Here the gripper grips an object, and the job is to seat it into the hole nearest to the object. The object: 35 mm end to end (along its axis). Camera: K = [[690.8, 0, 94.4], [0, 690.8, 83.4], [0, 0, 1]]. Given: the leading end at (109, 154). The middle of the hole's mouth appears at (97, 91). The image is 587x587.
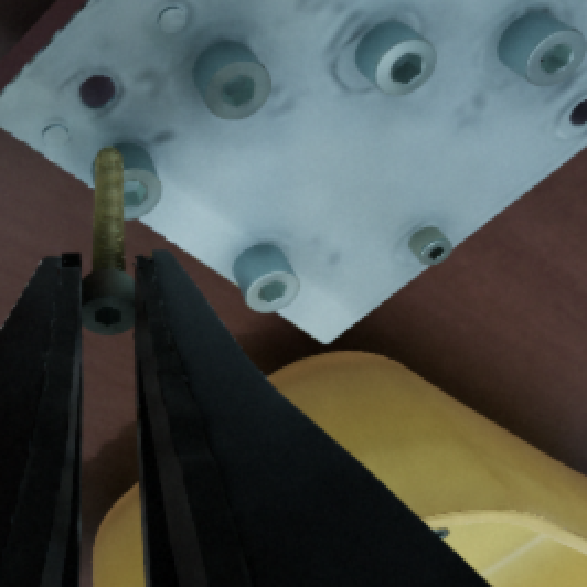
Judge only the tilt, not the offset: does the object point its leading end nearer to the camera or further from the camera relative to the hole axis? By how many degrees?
Nearer, 1°
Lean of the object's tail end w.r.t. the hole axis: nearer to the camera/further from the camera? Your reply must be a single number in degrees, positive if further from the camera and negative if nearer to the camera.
1
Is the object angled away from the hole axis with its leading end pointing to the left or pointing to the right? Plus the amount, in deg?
Right, 11°
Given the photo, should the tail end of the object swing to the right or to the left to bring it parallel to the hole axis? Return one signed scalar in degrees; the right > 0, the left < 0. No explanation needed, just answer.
11
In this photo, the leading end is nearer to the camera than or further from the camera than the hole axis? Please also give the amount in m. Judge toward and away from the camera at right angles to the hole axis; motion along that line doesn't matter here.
Further, 0.0069 m
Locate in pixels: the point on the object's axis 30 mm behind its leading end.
(108, 287)
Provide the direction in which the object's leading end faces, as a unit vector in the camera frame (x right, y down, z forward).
[0.02, -0.55, 0.84]
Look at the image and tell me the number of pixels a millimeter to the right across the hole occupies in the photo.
5.4
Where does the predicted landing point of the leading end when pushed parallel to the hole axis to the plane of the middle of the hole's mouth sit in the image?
(100, 123)
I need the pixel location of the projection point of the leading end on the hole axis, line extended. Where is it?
(107, 121)
